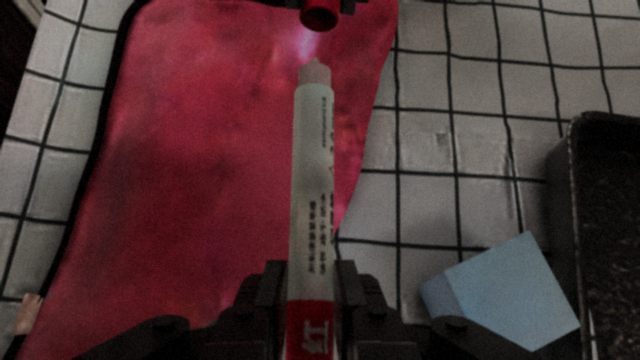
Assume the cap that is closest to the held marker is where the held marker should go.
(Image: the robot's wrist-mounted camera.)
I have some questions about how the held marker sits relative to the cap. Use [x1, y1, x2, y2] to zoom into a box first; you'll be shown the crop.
[170, 0, 420, 250]
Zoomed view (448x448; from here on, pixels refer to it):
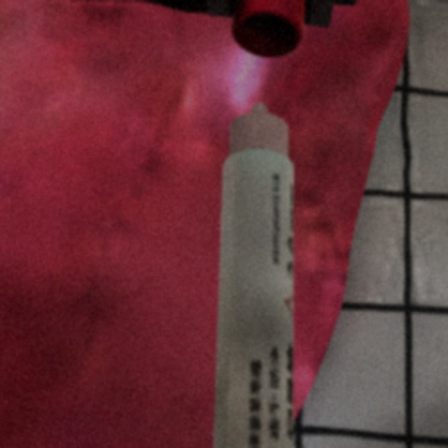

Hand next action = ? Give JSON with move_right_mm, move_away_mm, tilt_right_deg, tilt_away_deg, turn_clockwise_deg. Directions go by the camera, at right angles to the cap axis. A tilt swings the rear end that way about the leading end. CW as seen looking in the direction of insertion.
{"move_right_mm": -0.1, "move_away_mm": 0.6, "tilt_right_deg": -5, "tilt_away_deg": -1, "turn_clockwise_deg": 0}

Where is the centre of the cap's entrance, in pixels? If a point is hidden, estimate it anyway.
(267, 35)

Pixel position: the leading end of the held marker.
(259, 104)

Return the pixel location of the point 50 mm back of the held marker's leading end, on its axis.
(255, 319)

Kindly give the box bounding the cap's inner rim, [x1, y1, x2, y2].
[236, 14, 297, 55]

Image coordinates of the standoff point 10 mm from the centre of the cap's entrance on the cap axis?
(262, 72)

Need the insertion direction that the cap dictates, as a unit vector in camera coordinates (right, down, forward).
[0.09, -0.93, 0.35]

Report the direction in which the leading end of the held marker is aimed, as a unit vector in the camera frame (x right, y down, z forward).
[0.01, -0.95, 0.32]

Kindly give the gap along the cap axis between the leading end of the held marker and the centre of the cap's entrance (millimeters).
19.0 mm

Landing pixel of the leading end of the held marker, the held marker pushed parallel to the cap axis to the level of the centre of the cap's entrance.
(267, 34)
